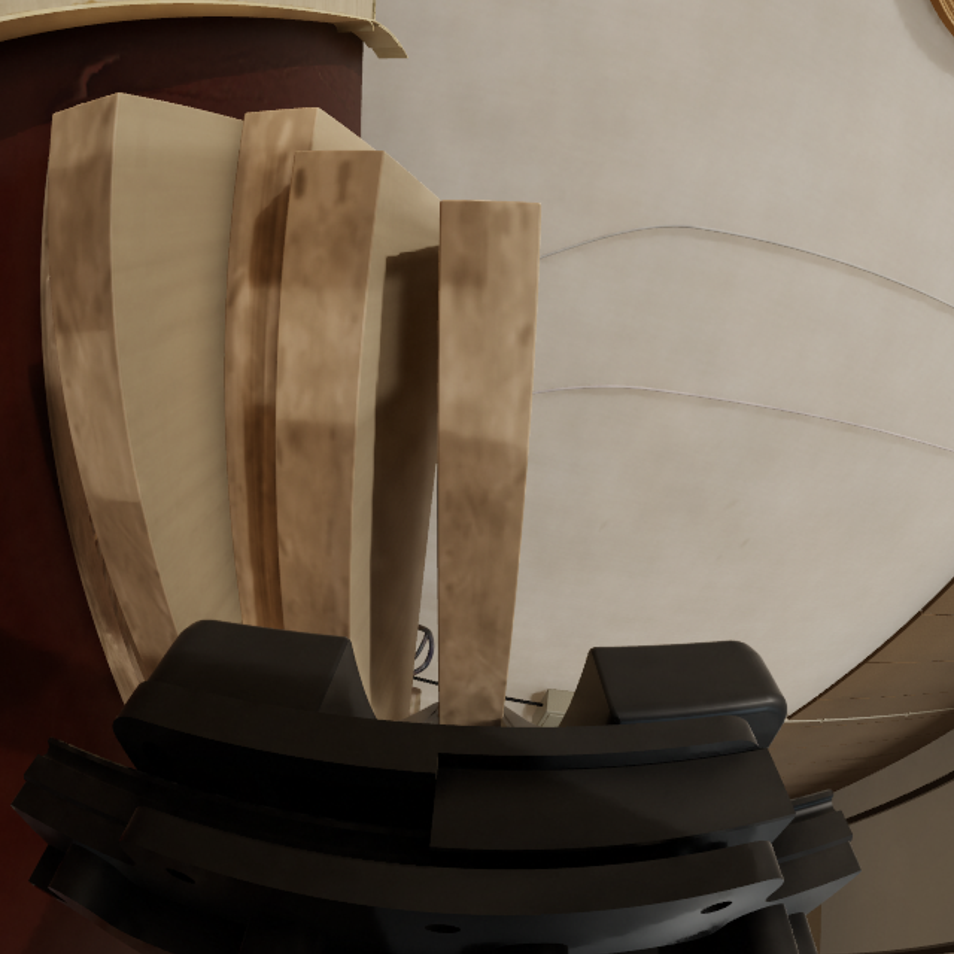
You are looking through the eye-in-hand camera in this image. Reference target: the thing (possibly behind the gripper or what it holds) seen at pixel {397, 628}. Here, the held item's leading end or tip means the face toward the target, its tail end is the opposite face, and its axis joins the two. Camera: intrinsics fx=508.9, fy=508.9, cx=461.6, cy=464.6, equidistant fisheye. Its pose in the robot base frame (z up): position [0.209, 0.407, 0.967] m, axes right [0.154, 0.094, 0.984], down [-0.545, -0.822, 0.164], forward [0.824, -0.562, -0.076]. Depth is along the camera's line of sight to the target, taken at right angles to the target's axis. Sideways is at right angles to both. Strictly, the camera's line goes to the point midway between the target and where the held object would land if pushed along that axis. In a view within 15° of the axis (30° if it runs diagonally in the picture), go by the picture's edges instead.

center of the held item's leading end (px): (453, 637)
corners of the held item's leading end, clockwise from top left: (439, 199), (470, 234), (457, 739), (442, 902)
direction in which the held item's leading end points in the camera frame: [-1.00, -0.04, 0.05]
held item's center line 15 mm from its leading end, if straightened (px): (493, 644)
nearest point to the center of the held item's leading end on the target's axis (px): (452, 639)
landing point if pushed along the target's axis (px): (400, 627)
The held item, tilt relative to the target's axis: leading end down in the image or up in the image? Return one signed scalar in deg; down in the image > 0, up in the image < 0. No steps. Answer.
7
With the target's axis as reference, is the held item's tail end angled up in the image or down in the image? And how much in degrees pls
up, 7°
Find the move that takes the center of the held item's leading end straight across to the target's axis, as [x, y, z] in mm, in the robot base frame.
[-5.6, 6.6, 0.0]
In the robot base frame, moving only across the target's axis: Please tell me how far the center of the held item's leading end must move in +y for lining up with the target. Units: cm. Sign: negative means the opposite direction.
0.66
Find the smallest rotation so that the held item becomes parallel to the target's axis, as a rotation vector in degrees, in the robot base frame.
[5, -5, 0]
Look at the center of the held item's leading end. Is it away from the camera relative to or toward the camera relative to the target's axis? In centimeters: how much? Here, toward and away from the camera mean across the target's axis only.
Hard to tell from this view: probably between 0.50 cm away and 2.10 cm away. I'd look again from closer, or from another side.
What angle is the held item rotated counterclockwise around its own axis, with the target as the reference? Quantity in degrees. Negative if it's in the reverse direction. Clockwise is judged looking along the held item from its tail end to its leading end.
2
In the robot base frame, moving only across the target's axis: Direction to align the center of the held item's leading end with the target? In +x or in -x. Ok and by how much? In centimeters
-x, 0.56 cm
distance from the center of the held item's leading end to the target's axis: 0.87 cm
